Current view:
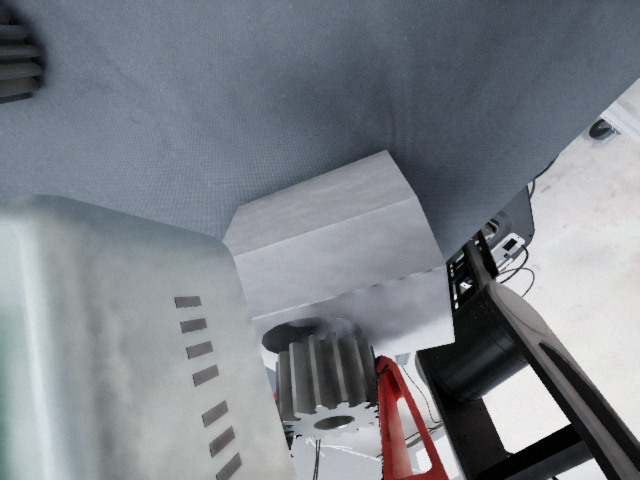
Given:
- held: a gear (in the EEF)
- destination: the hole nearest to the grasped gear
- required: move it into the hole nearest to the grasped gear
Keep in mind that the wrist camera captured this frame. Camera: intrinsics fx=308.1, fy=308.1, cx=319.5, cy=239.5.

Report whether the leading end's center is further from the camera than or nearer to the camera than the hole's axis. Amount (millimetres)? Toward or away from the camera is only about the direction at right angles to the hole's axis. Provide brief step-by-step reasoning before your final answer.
Leading end at [324, 357], hole at [312, 339]
Gap along the axis ≈ 5.9 mm
Pushed straight in, it lands at [323, 343]
Its miss has a component of 5.5 px further from the camera
Scale that way ≈ 0.86 px/mm
Offset = 5.5 / 0.86 = 6.4 mm
Answer: 6.4 mm further
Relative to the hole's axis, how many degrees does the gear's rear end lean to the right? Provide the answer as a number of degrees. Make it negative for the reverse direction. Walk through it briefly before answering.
Leading end at [324, 357]
20 mm back along its center line: [332, 407]
If it were straight, that would be at [330, 409]
The difference has a component of 2.3 px to the right
At about 2.58 px/mm, that's 2.3 / 2.58 = 0.9 mm
Its rear end leans asin(0.9 / 20) = 3° that way, so its leading end points to the left
Answer: 3
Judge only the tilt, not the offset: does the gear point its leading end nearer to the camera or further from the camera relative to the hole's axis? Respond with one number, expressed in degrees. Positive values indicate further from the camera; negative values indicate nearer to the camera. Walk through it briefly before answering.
Leading end at [324, 357]
20 mm back along its center line: [332, 407]
If it were straight, that would be at [330, 409]
The difference has a component of 1.2 px nearer to the camera
At about 0.53 px/mm, that's 1.2 / 0.53 = 2.3 mm
Its rear end leans asin(2.3 / 20) = 7° that way, so its leading end points further from the camera
Answer: 7
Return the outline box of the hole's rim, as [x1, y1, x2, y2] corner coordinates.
[262, 316, 362, 356]
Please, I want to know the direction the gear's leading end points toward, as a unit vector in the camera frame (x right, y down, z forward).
[-0.13, -0.69, 0.71]
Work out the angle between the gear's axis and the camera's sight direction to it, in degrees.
65
